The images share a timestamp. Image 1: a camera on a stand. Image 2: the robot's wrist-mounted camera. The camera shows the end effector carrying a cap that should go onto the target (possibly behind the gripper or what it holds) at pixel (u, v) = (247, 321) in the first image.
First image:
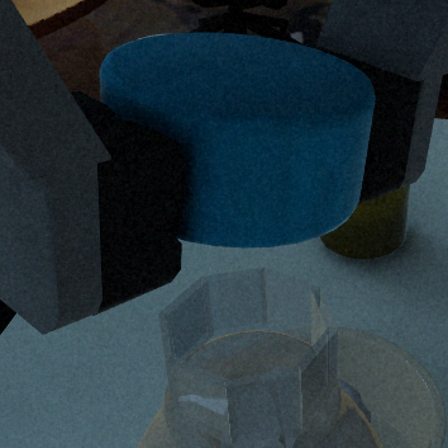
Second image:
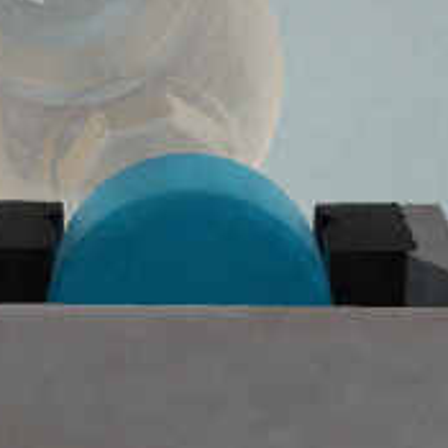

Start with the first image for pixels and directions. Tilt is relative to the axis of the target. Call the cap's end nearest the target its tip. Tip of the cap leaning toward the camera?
Yes

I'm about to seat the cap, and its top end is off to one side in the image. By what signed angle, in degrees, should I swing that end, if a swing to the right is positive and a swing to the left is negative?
-7°

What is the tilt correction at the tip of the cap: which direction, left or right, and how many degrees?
Right, 7°
